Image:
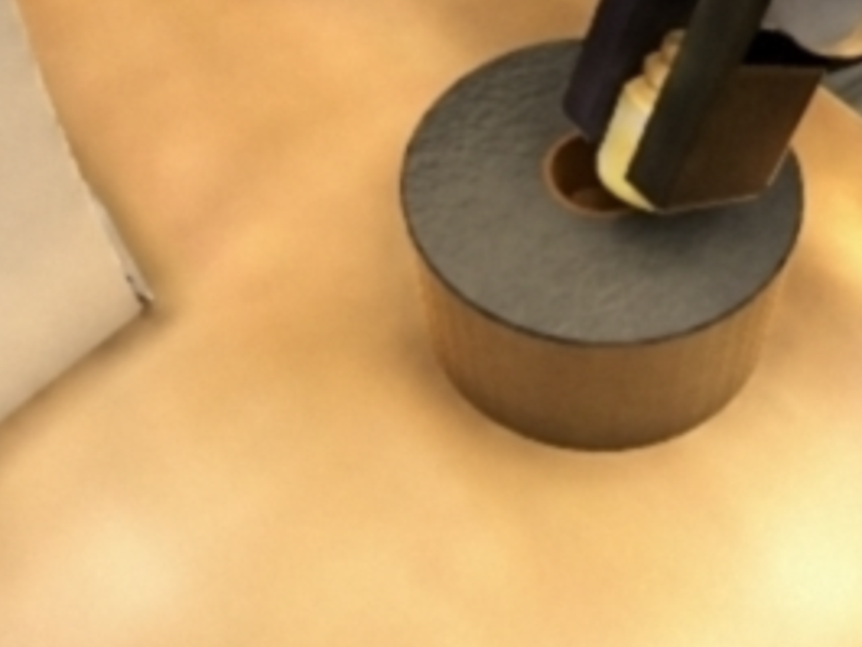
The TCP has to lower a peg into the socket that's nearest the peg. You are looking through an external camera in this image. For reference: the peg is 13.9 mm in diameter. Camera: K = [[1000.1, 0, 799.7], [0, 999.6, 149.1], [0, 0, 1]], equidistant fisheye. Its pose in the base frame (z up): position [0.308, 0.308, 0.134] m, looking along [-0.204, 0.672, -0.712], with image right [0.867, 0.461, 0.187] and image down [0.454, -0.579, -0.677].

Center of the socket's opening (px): [603, 169]
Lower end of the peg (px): [643, 183]
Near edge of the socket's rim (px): [599, 211]
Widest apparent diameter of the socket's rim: 106 px
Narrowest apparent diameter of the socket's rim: 79 px
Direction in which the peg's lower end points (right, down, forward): [-0.39, 0.82, 0.41]
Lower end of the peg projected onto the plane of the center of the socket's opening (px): [641, 206]
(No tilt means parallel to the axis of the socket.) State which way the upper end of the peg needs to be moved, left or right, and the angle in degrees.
Left, 14 degrees
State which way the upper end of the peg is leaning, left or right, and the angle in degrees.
Right, 14 degrees
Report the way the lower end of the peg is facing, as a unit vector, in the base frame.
[-0.05, -0.39, -0.92]
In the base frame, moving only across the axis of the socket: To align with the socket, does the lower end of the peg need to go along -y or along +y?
+y
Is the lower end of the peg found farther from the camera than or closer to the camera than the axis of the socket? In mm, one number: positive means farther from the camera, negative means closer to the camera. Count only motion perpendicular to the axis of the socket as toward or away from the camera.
-6.0
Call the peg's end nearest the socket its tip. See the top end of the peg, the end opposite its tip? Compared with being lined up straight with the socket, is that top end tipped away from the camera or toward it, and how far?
Away from the camera, 18 degrees.
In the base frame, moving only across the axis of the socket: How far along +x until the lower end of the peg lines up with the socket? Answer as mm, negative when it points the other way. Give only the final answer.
-7.9
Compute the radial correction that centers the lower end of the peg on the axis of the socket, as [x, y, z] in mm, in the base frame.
[-7.9, 2.3, 0.0]
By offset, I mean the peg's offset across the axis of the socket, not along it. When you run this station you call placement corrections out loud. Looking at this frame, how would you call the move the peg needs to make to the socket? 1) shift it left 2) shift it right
1
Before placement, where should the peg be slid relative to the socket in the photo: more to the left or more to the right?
It should be slid more to the left.
